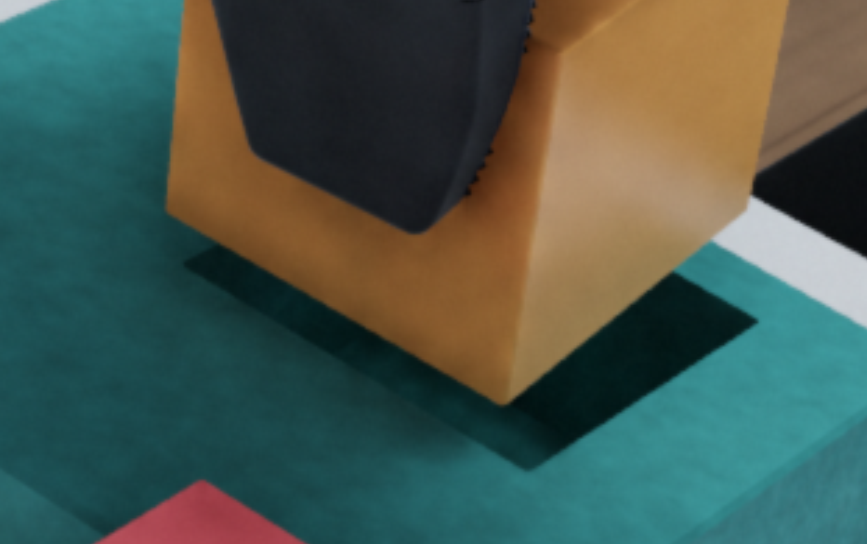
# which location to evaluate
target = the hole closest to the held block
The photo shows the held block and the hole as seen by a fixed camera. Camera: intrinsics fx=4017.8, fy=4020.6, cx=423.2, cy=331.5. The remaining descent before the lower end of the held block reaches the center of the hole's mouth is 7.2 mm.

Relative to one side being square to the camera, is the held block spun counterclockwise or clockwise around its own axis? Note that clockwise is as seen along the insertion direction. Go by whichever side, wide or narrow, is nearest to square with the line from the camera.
clockwise
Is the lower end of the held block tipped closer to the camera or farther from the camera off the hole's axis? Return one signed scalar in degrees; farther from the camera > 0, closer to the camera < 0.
+8
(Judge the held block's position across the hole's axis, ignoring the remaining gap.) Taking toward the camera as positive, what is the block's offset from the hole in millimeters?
-2 mm
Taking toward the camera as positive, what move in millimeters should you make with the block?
2 mm
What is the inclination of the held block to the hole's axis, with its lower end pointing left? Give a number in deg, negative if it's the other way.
-5
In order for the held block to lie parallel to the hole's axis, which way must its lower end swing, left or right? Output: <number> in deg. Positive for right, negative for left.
-5
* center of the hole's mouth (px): x=475, y=293
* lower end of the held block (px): x=459, y=213
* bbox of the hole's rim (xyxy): [179, 133, 760, 473]
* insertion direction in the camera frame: [-0.22, 0.82, 0.53]
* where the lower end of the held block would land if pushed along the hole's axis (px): x=443, y=275
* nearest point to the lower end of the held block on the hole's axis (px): x=492, y=230
